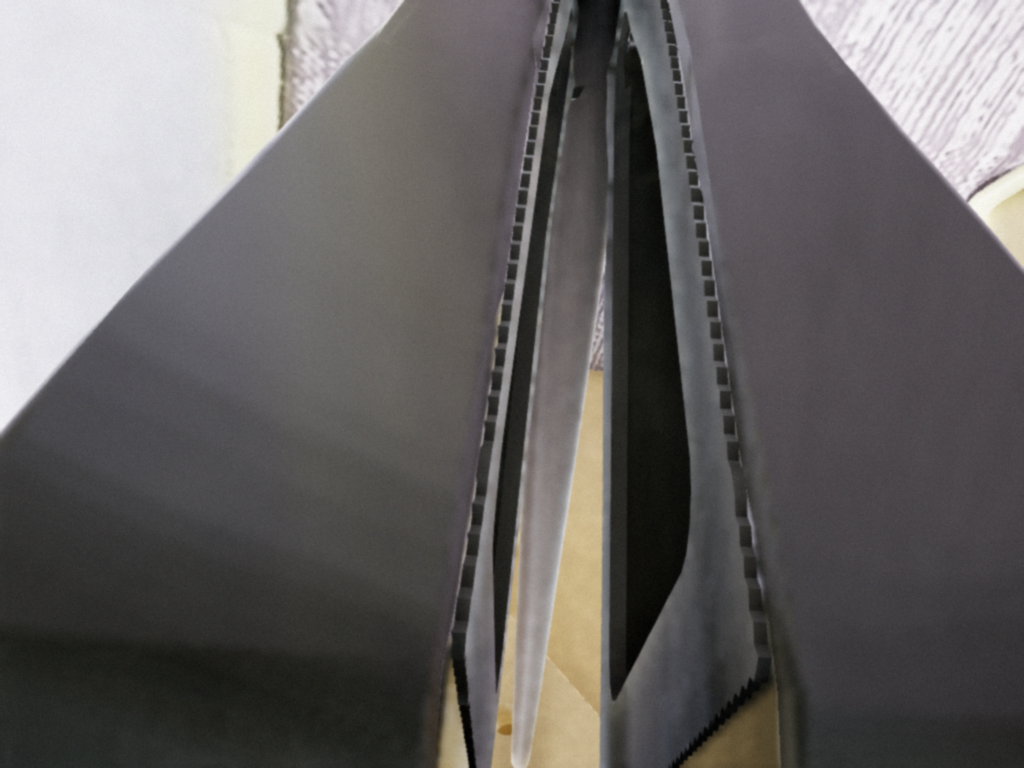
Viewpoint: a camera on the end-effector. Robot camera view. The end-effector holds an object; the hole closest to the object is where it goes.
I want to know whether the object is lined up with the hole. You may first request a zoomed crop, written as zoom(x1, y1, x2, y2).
zoom(460, 668, 560, 768)
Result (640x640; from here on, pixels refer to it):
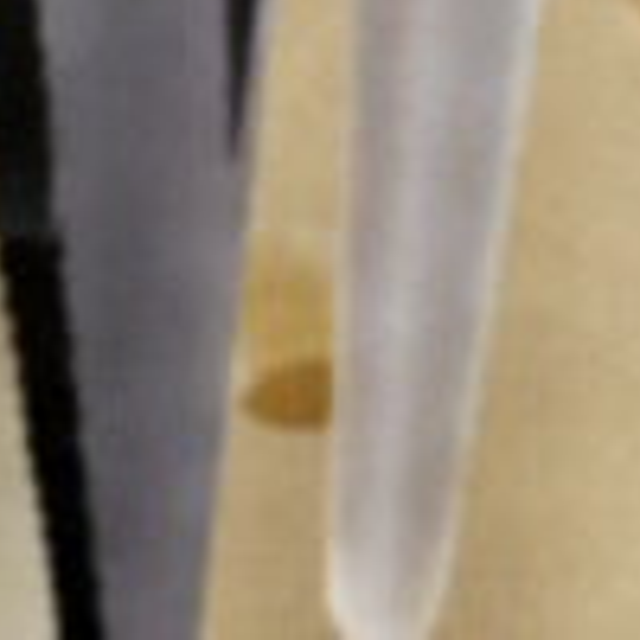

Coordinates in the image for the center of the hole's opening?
(304, 328)

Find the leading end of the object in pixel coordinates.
(384, 600)

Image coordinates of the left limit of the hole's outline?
(204, 328)

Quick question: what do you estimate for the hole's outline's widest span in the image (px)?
205 px

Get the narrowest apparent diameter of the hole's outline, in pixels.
197 px

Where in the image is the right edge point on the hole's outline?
(403, 328)

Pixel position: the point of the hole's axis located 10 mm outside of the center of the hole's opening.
(301, 292)

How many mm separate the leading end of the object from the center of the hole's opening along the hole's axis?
Hard to tell from nearly end-on: roughly 0 to 19 mm. A look from the side would settle it.

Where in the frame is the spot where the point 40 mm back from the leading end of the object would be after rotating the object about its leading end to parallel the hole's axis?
(387, 477)

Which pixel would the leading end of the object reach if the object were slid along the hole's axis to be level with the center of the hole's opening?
(384, 619)

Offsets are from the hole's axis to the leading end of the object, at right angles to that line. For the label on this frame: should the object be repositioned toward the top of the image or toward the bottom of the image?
Top

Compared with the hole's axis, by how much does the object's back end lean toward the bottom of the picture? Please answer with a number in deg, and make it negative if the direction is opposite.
-13.9

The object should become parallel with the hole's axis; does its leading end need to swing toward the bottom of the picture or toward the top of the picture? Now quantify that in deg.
up, 13.9°

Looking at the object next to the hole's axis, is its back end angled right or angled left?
right

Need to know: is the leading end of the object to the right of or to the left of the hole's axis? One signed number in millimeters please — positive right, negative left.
2.6
